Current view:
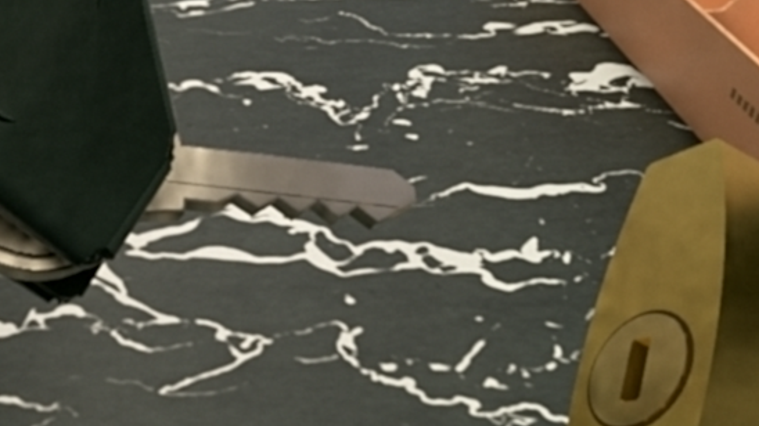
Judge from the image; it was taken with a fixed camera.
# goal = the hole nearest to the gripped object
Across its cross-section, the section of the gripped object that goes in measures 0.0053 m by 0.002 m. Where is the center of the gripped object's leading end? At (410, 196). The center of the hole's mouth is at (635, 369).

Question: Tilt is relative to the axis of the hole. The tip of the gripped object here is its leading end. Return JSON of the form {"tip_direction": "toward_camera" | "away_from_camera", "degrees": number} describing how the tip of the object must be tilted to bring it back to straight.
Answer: {"tip_direction": "toward_camera", "degrees": 10.2}

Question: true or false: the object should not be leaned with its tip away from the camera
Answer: true

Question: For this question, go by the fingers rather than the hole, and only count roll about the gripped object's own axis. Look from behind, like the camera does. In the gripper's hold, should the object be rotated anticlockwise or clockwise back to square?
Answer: It should be rotated clockwise by 14.6 degrees.

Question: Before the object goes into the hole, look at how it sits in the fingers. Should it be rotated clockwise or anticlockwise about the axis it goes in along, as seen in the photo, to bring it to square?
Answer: It should be rotated clockwise.

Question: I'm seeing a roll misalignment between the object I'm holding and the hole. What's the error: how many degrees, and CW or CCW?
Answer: 12.1° CCW

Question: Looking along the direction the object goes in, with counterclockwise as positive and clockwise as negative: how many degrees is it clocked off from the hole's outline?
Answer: 12.1°

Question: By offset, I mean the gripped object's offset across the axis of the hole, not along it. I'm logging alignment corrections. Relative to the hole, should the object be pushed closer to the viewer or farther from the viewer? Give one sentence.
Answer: It should be pushed farther from the viewer.

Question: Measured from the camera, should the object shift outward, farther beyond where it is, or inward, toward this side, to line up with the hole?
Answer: Outward

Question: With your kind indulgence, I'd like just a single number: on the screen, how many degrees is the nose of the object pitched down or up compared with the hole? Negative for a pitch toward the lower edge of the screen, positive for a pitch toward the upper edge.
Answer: +19.3°

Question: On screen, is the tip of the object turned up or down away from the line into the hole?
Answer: up

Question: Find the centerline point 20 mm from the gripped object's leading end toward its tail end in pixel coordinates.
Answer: (188, 172)

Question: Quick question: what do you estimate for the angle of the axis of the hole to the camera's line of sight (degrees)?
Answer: 53.9°

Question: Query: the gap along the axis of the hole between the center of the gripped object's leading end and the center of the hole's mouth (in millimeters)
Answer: 26 mm

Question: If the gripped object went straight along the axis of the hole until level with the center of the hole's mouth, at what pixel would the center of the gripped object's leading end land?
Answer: (666, 330)
